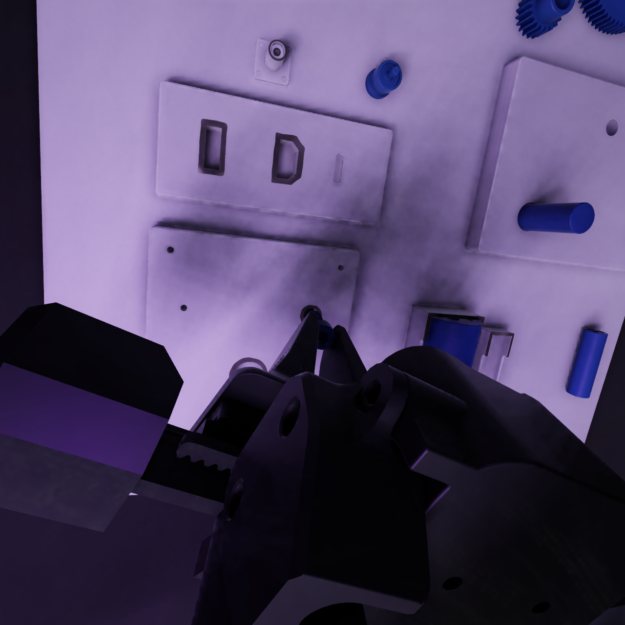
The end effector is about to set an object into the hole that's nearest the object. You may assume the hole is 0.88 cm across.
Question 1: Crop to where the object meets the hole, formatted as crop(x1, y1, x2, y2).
crop(260, 270, 360, 370)
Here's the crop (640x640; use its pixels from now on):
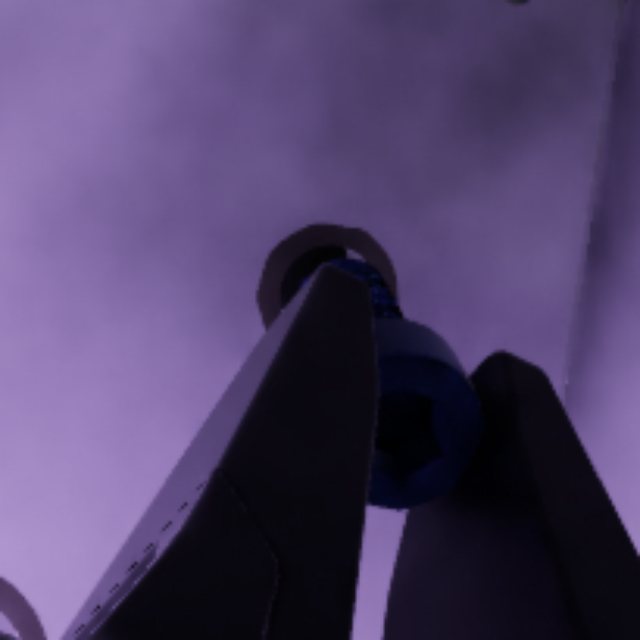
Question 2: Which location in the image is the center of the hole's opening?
[327, 293]
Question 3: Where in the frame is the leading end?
[341, 300]
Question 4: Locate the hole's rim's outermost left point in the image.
[279, 296]
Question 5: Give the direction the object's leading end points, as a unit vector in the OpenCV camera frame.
[-0.13, -0.33, 0.94]
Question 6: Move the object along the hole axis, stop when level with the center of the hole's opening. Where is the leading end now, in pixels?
[313, 272]
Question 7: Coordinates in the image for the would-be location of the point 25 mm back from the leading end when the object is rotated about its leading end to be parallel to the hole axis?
[424, 385]
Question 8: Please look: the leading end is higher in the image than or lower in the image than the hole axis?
Higher
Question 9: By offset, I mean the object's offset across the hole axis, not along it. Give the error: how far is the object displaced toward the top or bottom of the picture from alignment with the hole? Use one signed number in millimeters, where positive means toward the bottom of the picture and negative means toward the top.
-2.0 mm
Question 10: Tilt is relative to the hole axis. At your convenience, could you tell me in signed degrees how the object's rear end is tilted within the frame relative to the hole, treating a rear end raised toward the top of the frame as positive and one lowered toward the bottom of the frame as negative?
-5°
